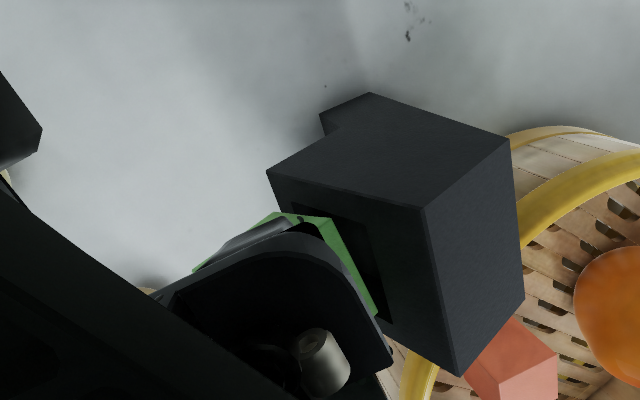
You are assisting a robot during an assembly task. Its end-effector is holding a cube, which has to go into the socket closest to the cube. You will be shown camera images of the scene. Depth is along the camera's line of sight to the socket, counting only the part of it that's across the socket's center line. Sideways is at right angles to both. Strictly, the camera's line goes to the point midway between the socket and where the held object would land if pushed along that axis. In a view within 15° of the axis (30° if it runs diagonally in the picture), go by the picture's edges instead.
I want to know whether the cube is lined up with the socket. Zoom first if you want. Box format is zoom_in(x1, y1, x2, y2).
zoom_in(180, 110, 460, 390)
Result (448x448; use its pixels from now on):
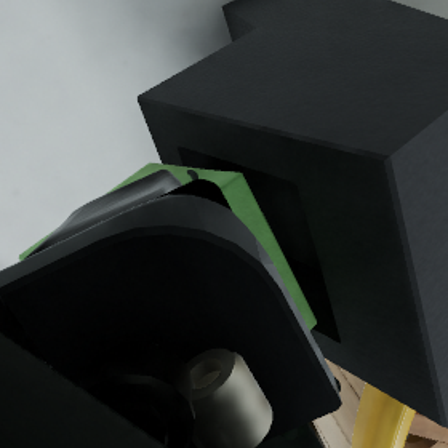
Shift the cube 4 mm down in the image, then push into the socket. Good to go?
Not yet. Tilt the cube's back end 4° up in the image, pivoting on its leading end. Roll it 10° clockwise, as seen from its back end. Then make that move, and slide it straight in.
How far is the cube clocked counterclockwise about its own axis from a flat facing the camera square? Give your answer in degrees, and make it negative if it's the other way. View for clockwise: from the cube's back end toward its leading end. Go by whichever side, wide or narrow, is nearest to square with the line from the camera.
-29
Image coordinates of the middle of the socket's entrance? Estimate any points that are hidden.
(255, 240)
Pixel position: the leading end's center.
(230, 236)
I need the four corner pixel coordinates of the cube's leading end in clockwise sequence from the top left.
(149, 160), (243, 169), (322, 323), (221, 286)
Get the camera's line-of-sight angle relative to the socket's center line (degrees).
64°
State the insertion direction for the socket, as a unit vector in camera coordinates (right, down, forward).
[0.73, -0.49, 0.48]
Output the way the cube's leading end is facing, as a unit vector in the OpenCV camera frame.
[0.70, -0.54, 0.46]
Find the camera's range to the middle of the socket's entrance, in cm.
13.6 cm
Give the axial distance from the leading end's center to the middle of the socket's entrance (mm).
4 mm
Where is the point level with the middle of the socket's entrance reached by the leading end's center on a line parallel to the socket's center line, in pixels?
(244, 226)
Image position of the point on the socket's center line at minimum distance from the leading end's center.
(241, 251)
